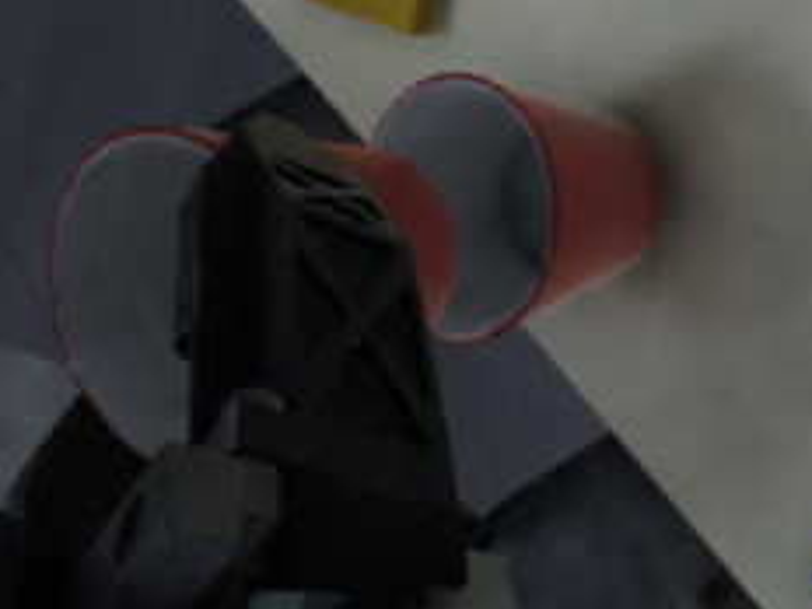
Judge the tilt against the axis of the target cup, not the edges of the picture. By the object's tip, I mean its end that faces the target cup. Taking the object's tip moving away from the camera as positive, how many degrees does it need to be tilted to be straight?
-10°

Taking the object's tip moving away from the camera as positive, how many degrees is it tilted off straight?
10°

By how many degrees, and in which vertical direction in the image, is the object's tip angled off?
7° up

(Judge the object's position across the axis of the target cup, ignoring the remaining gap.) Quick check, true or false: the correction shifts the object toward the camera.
False

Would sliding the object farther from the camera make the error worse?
No

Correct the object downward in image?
No

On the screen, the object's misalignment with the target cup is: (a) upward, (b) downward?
(b) downward

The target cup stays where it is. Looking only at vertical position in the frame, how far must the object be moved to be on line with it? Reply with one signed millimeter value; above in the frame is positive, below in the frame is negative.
+5.6 mm
